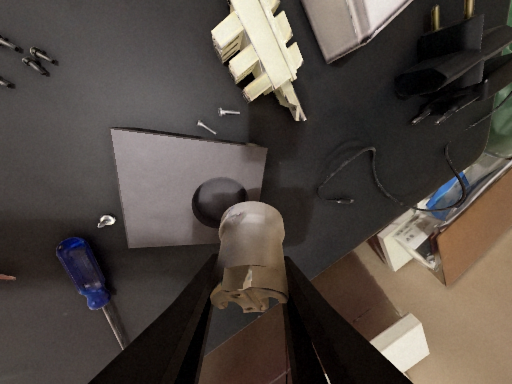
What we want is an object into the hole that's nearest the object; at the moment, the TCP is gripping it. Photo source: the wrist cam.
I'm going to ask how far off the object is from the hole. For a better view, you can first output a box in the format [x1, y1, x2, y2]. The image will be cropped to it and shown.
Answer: [120, 110, 330, 320]
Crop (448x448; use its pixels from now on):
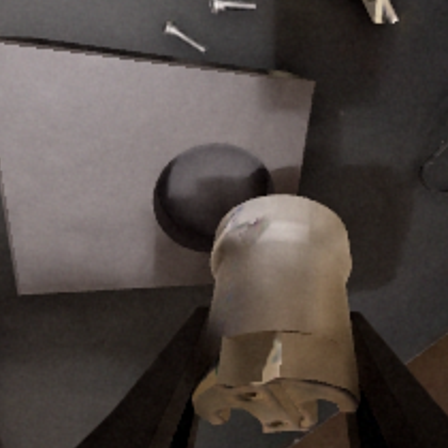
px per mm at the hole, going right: 3.0
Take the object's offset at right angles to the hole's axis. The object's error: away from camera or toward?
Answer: Away from the camera.
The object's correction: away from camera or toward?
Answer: Toward the camera.
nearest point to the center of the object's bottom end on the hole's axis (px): (221, 232)
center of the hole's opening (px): (216, 201)
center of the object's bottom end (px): (281, 242)
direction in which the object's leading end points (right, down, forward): [0.00, -0.62, 0.78]
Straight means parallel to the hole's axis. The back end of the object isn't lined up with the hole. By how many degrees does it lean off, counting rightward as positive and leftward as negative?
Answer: -18°
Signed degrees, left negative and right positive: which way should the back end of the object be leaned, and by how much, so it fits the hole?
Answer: +18°
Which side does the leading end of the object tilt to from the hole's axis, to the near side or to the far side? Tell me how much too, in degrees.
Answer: 14 degrees to the near side
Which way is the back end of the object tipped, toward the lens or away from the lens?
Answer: Away from the lens
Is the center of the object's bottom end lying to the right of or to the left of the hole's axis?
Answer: right
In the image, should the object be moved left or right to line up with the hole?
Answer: Left
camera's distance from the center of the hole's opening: 11.7 cm
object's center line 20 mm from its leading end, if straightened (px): (300, 284)
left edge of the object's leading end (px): (217, 247)
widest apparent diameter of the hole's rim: 123 px
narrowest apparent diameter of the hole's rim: 109 px
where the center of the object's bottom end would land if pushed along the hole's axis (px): (268, 211)
